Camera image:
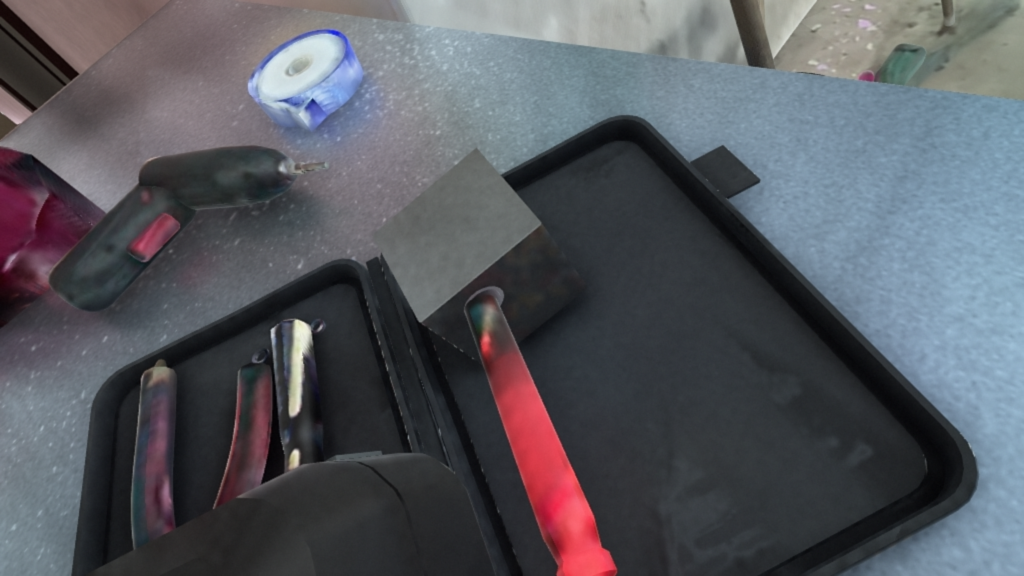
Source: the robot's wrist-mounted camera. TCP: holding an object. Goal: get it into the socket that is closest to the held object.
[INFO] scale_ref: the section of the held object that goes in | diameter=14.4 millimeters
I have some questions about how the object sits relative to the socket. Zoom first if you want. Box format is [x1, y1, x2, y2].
[330, 180, 590, 440]
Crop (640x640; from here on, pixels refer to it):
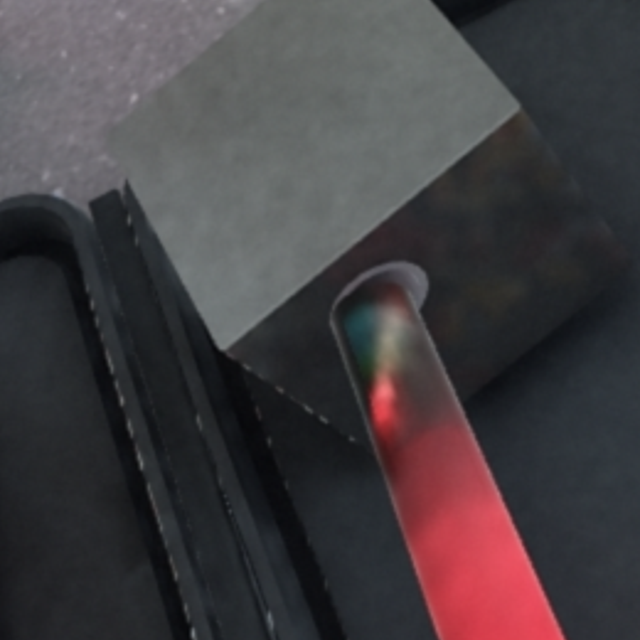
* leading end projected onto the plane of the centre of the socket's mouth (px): (334, 253)
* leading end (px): (371, 310)

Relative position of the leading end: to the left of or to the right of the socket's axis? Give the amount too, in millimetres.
left, 2 mm

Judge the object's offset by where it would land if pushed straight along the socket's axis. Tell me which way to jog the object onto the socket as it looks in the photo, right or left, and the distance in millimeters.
Right, 2 millimeters

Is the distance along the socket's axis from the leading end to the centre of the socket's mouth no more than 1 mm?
no
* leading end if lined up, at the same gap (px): (416, 358)
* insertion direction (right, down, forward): [-0.47, -0.65, 0.59]
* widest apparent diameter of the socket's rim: 91 px
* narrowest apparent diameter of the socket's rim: 55 px
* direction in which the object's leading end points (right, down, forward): [-0.33, -0.73, 0.60]
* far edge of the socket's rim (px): (394, 325)

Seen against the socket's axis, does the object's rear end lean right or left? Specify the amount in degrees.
left, 9 degrees
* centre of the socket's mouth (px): (379, 303)

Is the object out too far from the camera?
No

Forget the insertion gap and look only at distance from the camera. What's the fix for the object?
Move it away from the camera.
